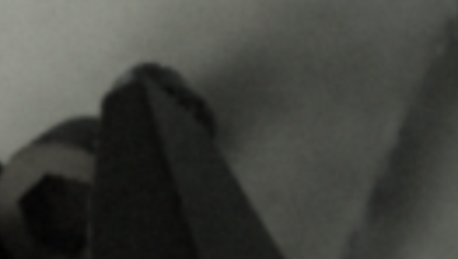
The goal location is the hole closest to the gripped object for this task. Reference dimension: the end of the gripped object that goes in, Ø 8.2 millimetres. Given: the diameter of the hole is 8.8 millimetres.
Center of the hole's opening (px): (152, 108)
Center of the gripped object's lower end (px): (175, 124)
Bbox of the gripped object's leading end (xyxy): [136, 83, 215, 165]
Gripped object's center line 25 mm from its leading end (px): (74, 204)
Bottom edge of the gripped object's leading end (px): (177, 165)
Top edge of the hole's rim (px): (152, 63)
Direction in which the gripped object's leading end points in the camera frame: [0.31, -0.24, 0.92]
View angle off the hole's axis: 13 deg
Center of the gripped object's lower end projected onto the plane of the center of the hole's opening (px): (181, 119)

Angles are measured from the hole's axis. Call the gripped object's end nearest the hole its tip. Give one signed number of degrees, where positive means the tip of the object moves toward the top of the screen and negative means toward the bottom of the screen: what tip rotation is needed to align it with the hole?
-7

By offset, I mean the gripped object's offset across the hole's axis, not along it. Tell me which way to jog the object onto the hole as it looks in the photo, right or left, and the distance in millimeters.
Left, 2.9 millimeters

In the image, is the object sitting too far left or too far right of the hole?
Right

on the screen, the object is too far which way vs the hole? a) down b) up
a

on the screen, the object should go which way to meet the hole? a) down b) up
b
